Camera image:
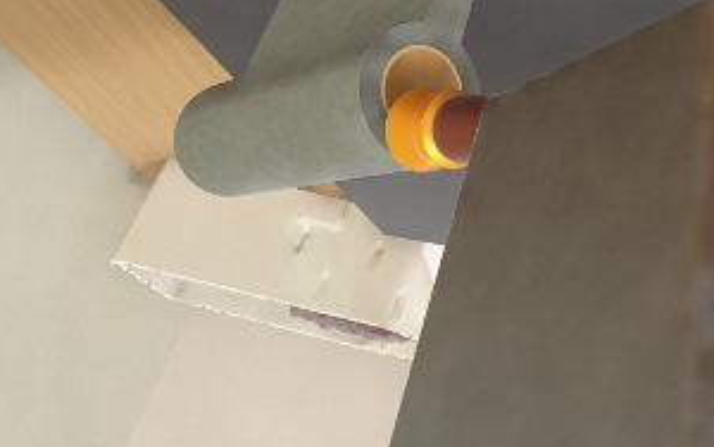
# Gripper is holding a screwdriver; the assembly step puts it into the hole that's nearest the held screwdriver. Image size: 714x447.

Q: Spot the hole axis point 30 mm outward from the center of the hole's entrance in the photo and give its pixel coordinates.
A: [562, 58]

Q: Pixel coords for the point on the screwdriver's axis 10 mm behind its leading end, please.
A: [460, 128]

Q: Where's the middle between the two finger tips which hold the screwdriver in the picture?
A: [662, 115]

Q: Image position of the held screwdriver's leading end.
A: [421, 129]

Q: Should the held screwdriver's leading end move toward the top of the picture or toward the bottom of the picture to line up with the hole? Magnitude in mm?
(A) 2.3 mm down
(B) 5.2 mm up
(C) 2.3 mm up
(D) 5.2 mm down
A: B

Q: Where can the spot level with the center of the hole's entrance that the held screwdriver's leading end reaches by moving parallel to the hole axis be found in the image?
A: [394, 134]

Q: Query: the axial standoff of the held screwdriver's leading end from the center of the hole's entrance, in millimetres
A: 6.4 mm

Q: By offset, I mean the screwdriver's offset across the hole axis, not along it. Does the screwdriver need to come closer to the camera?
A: No.

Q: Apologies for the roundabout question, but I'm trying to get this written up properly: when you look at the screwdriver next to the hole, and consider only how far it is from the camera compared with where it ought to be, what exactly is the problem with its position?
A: It's too close to the camera

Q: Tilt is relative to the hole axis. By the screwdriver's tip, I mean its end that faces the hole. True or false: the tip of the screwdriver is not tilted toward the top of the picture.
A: False

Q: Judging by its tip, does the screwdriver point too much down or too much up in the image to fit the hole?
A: up

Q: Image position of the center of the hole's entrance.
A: [423, 92]

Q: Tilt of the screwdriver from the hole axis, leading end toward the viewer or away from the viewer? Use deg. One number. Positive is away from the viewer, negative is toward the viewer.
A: 6

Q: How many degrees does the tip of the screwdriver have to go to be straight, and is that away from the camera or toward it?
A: 6°, toward the camera

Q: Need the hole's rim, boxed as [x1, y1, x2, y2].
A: [384, 48, 459, 137]
